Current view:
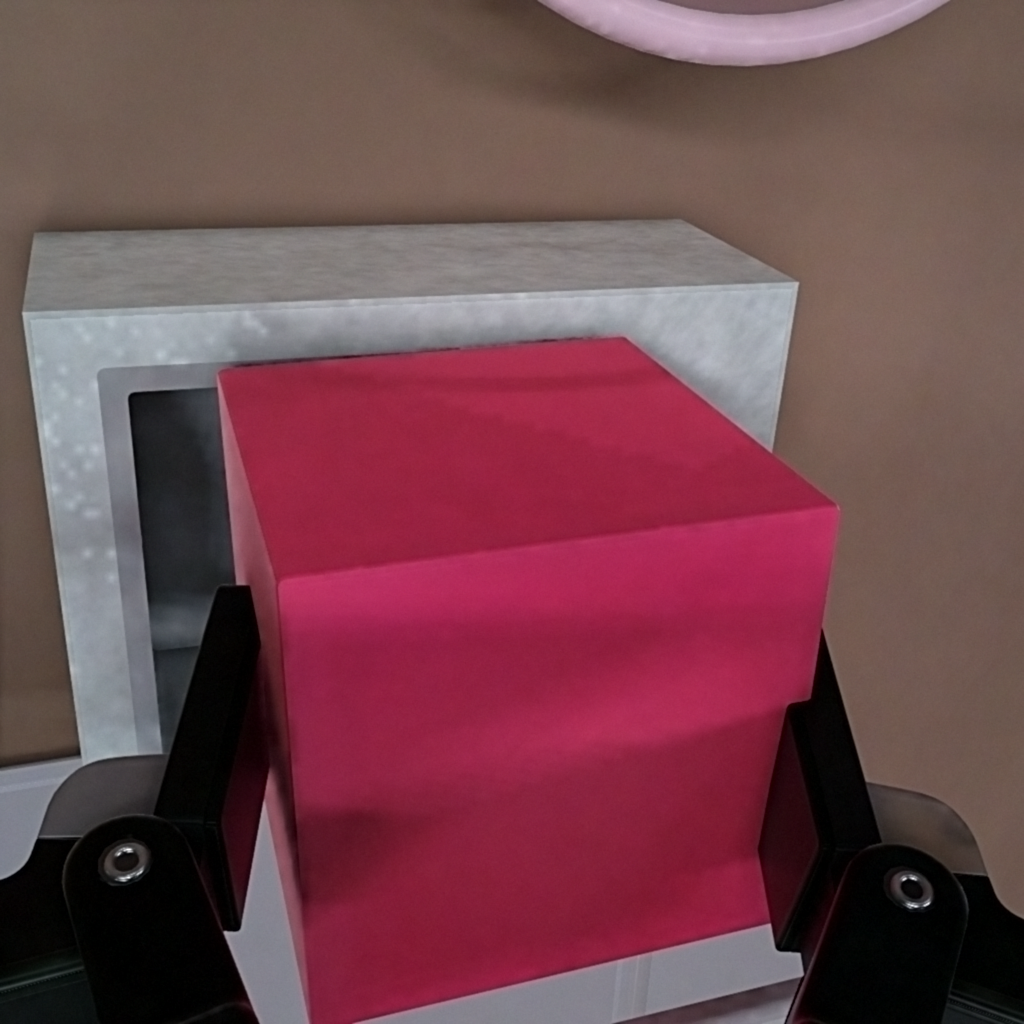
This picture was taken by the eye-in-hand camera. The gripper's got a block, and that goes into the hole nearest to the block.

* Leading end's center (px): (433, 537)
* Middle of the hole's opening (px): (356, 570)
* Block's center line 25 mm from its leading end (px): (477, 617)
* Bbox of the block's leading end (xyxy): [215, 334, 626, 729]
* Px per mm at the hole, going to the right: 6.3
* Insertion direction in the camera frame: [-0.30, -0.43, 0.85]
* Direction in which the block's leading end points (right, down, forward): [-0.30, -0.43, 0.85]
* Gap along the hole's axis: 3.6 mm
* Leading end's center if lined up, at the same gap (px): (361, 581)
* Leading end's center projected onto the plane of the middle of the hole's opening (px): (427, 527)
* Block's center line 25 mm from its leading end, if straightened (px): (477, 617)
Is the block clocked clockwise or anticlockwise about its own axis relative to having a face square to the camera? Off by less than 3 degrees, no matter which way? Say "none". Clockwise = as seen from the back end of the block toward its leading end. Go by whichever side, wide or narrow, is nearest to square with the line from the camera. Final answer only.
Clockwise
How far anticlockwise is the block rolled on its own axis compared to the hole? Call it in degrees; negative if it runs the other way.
2
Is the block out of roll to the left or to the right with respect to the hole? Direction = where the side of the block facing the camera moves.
Left
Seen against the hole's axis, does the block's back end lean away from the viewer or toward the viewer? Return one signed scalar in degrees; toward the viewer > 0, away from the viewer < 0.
0
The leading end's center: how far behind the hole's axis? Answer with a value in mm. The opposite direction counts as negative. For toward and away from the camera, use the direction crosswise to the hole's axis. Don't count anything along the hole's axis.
-1.6
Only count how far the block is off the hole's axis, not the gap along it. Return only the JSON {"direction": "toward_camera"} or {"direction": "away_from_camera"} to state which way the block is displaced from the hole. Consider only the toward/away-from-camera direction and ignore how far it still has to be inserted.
{"direction": "toward_camera"}
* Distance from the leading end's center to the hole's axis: 13.2 mm
